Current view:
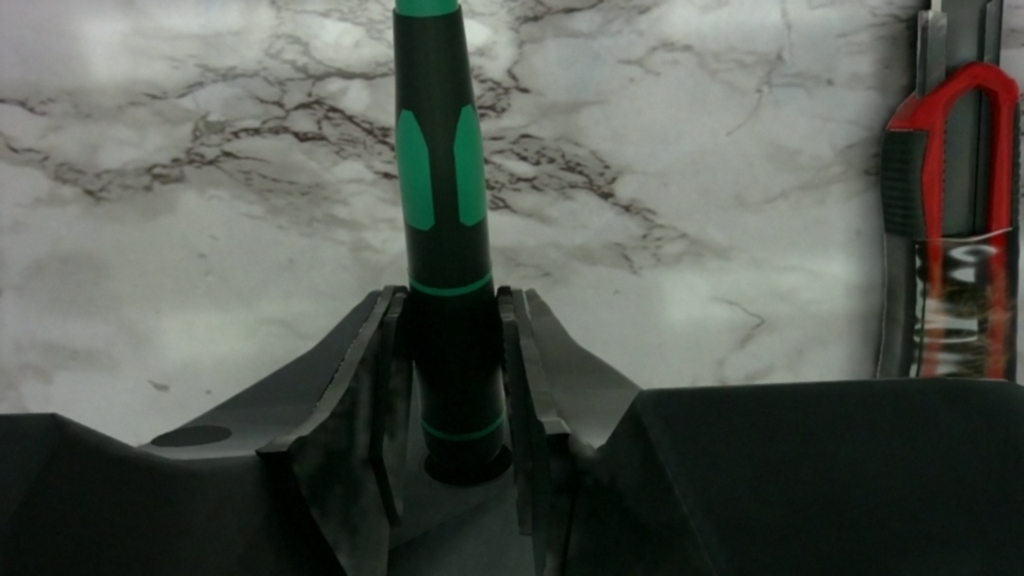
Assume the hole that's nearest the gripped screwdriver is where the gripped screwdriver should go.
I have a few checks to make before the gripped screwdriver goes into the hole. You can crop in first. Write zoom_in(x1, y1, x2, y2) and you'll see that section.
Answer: zoom_in(290, 156, 710, 576)
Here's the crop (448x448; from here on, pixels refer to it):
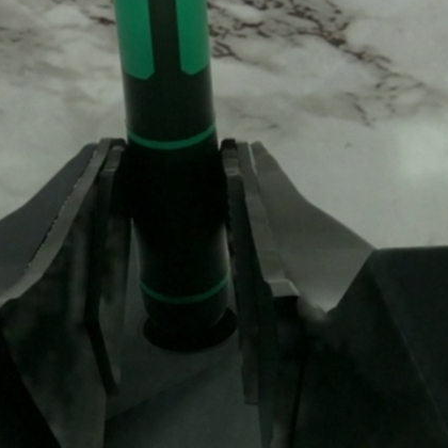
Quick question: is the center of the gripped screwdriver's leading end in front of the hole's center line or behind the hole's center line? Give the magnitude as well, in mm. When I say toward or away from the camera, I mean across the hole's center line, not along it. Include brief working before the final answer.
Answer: Leading end at [187, 308], hole at [190, 324]
Gap along the axis ≈ 2.2 mm
Pushed straight in, it lands at [188, 317]
Its miss has a component of 7.6 px away from the viewer
Scale that way ≈ 2.43 px/mm
Offset = 7.6 / 2.43 = 3.1 mm
Final answer: Behind, 3.1 mm
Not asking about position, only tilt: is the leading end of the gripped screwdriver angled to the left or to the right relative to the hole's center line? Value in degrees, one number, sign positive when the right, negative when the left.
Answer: 0
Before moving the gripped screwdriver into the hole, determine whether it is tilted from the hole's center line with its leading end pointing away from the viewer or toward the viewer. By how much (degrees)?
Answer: Away, 17°
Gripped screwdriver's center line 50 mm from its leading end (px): [170, 113]
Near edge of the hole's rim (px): [192, 351]
